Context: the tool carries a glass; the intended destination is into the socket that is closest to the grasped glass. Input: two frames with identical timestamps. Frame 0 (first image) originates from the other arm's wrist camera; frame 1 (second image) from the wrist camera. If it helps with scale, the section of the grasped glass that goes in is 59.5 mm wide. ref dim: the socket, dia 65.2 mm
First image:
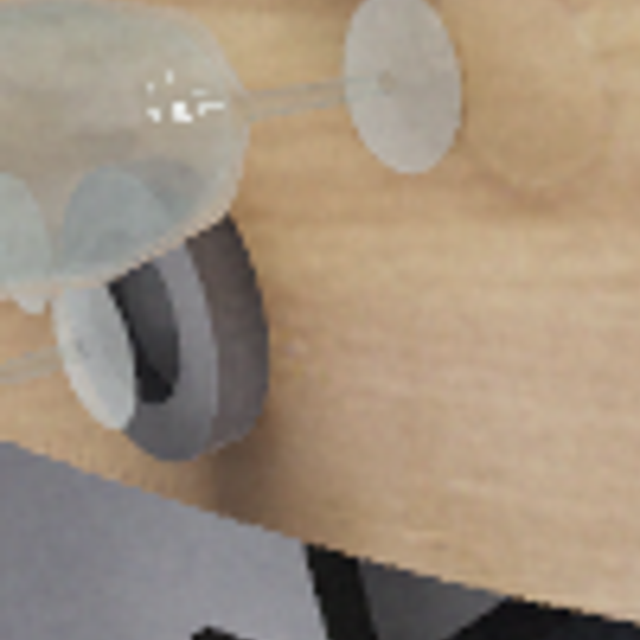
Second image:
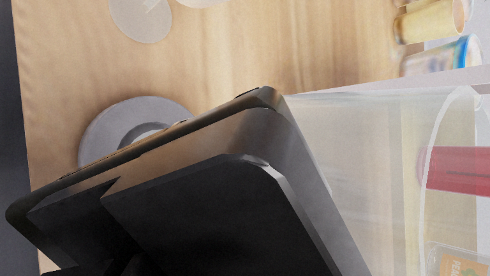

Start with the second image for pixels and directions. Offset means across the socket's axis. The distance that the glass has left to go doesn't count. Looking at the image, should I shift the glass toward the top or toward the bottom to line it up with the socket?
Shift it toward the top of the image.

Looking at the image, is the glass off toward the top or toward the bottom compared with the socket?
It's off toward the bottom of the image.

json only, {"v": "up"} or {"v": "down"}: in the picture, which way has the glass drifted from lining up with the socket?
{"v": "down"}

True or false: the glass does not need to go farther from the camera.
False
